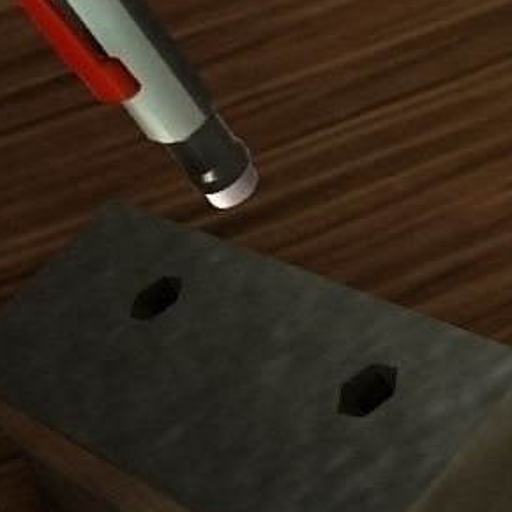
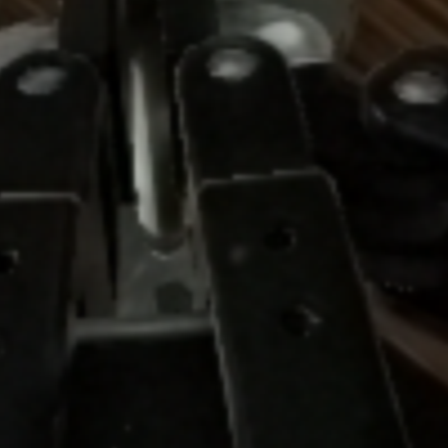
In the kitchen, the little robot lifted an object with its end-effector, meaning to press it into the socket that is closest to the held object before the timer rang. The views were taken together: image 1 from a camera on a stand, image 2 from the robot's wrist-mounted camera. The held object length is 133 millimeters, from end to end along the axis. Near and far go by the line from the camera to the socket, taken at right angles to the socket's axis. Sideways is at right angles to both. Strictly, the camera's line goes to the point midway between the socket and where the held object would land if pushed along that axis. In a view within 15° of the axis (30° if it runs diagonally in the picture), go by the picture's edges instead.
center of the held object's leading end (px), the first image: (237, 190)
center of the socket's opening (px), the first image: (367, 390)
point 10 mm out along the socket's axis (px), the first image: (328, 339)
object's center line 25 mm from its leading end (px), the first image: (119, 33)
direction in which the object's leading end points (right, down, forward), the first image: [0.44, 0.70, 0.56]
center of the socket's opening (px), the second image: (172, 302)
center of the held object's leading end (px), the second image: (166, 242)
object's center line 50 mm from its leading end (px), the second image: (153, 108)
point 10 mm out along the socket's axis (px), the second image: (170, 283)
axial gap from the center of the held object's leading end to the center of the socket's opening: 36.2 mm
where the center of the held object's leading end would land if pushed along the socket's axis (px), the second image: (174, 317)
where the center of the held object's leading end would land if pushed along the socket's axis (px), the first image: (386, 386)

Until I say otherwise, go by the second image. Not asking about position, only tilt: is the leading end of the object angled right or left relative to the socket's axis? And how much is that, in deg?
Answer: 0 degrees

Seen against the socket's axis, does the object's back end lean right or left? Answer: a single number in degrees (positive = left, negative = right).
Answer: 0

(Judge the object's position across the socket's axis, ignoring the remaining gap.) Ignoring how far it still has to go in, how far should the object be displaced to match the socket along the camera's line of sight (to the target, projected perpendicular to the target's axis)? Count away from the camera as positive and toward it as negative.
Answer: +3.0 mm

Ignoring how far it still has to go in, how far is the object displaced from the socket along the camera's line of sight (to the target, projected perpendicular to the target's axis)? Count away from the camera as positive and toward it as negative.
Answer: -3.0 mm

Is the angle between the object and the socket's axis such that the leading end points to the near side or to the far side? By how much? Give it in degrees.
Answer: far side, 1 degree

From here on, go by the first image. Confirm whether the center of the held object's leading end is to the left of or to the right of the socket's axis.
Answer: right
